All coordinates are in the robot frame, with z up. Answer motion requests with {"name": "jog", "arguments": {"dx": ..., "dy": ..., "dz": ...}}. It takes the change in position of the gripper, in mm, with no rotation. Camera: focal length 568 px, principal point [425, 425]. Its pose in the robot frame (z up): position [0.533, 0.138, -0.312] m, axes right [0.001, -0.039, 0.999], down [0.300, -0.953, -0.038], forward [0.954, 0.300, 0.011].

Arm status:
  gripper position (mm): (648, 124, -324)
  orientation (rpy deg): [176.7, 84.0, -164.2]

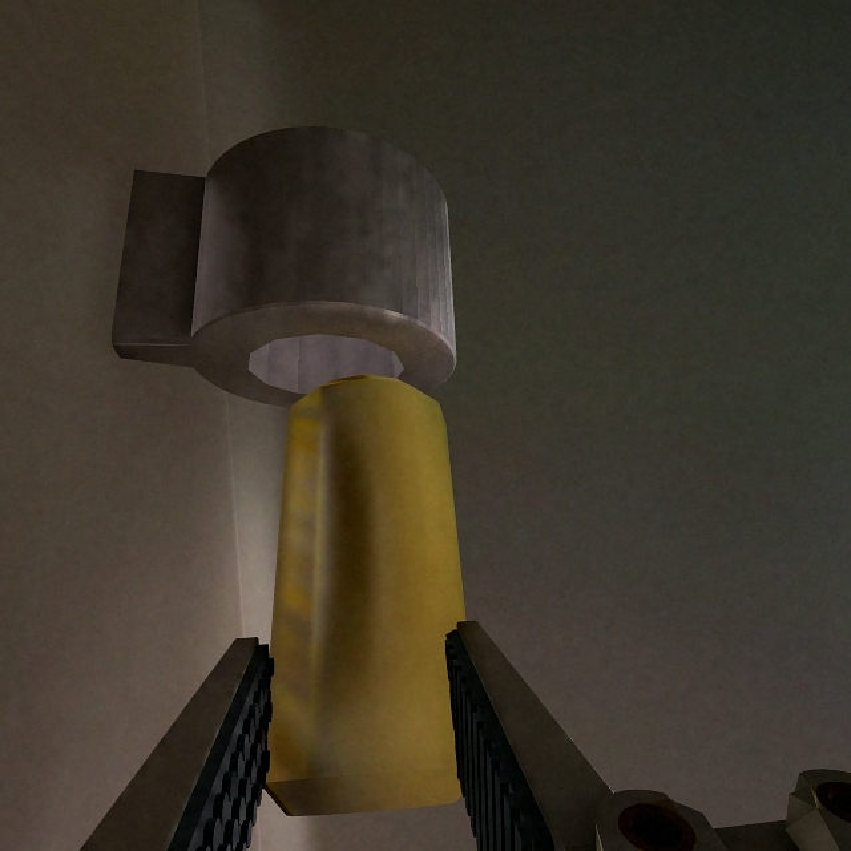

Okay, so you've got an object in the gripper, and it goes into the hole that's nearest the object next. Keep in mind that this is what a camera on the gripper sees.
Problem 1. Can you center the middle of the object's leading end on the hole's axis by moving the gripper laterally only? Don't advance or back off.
{"name": "jog", "arguments": {"dx": 2, "dy": 0, "dz": -11}}
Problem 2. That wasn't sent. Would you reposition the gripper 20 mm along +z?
{"name": "jog", "arguments": {"dx": 0, "dy": 0, "dz": 20}}
